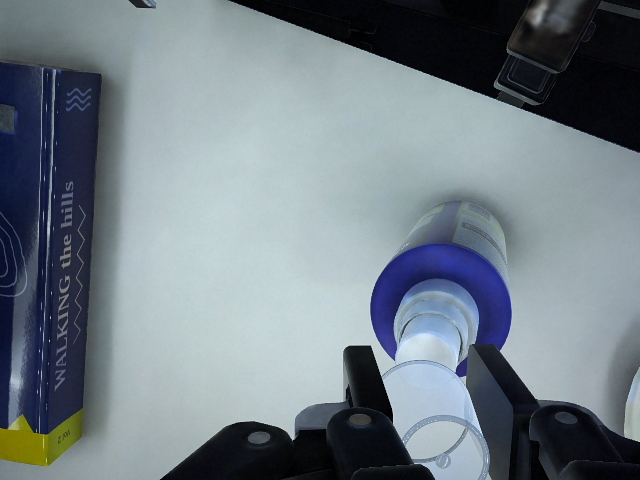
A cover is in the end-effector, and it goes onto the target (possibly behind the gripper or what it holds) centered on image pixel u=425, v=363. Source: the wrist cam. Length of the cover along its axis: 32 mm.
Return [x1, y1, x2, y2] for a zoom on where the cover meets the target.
[290, 230, 540, 480]
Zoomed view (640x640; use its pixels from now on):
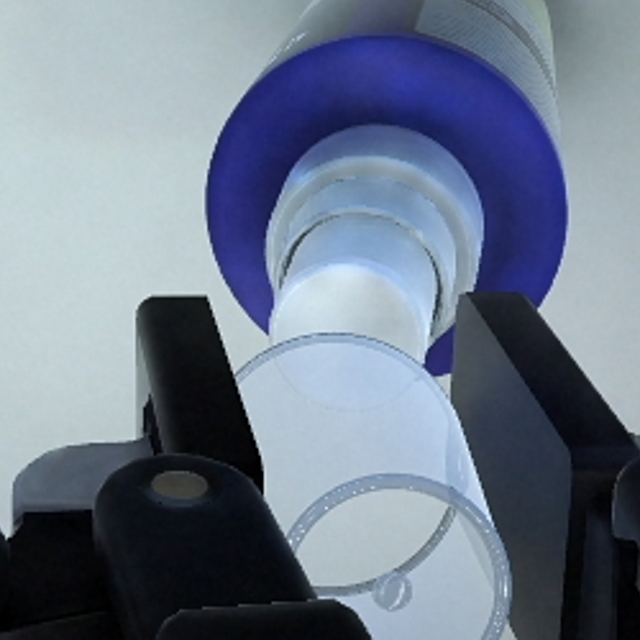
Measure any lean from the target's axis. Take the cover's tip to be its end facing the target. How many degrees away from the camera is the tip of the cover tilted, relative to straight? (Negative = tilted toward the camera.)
9.5°
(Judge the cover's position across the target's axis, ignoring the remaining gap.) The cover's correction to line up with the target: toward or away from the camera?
Toward
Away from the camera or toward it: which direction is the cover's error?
Away from the camera.
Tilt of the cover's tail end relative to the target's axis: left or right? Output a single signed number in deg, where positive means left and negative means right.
-12.8
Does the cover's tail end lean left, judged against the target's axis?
no
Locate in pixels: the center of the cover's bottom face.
(330, 463)
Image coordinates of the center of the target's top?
(346, 340)
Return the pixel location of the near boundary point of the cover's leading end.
(360, 333)
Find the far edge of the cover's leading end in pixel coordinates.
(301, 592)
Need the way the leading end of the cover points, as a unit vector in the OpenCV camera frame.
[-0.01, -0.07, 1.00]
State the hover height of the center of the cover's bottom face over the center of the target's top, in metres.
0.0283
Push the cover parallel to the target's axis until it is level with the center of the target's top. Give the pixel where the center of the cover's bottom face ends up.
(357, 358)
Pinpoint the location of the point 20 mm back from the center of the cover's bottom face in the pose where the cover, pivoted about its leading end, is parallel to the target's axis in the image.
(306, 560)
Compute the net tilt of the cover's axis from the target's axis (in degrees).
15.9
